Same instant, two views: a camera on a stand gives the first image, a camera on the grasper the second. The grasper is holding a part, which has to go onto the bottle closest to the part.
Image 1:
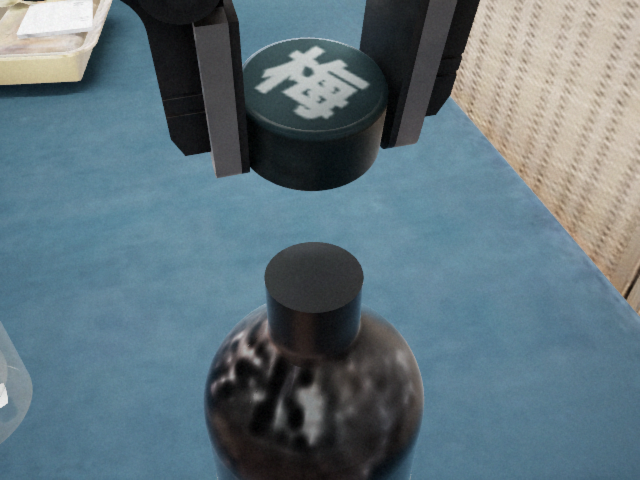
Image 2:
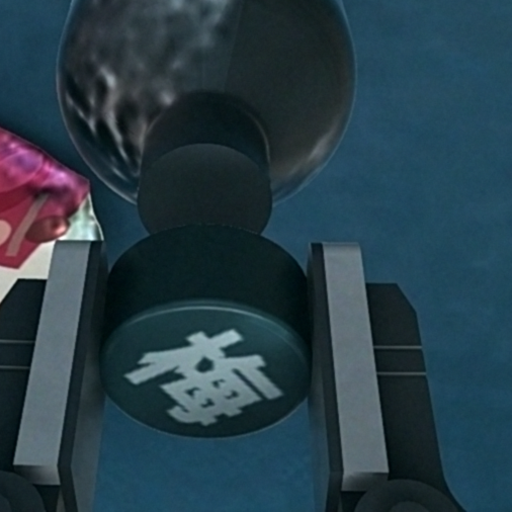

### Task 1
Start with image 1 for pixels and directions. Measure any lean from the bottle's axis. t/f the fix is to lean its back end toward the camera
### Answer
false
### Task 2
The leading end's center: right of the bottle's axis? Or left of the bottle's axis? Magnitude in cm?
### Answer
Left, 0.09 cm
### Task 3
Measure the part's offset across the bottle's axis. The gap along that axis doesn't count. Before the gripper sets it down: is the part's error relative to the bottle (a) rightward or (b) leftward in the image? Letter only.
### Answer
b
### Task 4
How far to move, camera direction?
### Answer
6.0 mm toward the camera.
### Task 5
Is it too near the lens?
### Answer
No
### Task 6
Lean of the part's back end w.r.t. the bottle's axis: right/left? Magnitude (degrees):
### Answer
Right, 2.4 deg
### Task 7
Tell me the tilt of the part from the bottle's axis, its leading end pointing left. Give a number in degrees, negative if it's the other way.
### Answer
2.4
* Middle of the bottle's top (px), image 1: (314, 275)
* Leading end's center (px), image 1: (309, 138)
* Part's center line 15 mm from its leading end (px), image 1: (312, 81)
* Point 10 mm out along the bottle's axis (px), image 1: (314, 244)
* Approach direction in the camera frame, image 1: [0.00, 0.74, 0.67]
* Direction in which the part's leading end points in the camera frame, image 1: [-0.05, 0.59, 0.80]
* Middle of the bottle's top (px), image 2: (204, 202)
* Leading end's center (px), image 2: (207, 295)
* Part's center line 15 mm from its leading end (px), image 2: (205, 379)
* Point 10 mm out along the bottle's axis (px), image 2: (204, 234)
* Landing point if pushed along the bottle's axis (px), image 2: (208, 173)
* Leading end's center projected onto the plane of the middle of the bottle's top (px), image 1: (310, 258)
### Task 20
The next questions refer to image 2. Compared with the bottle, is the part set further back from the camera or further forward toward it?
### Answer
Further forward
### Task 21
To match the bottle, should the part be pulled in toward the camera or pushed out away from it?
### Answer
Pushed out
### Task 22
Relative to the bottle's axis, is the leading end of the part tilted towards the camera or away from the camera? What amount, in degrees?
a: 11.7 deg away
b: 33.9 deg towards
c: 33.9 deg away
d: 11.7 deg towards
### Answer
d
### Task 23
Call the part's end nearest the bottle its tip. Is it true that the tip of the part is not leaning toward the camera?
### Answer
No
